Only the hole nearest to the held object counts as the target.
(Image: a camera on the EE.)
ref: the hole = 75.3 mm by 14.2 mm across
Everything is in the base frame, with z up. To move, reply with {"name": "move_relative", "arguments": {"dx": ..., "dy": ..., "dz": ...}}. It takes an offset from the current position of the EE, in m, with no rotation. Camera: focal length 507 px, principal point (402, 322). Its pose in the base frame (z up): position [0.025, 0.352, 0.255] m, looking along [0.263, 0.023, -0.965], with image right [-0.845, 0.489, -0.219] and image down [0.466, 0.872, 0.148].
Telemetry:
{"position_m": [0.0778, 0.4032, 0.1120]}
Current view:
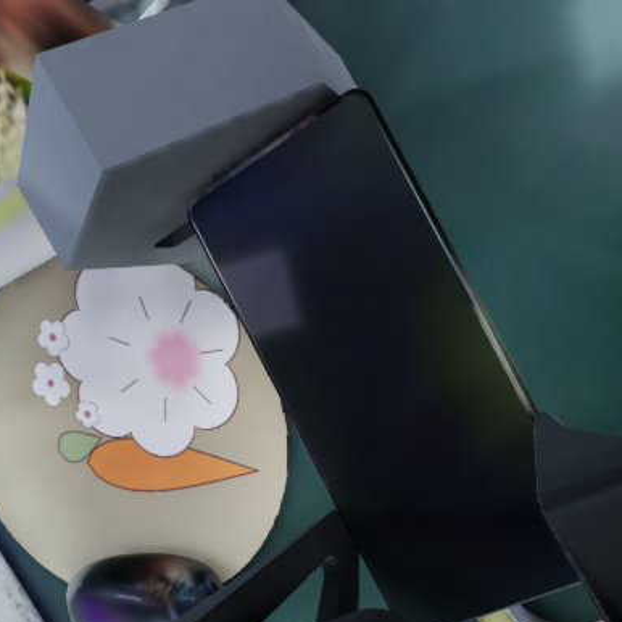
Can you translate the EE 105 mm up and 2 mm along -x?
{"name": "move_relative", "arguments": {"dx": -0.0020, "dy": 0.0000, "dz": 0.1050}}
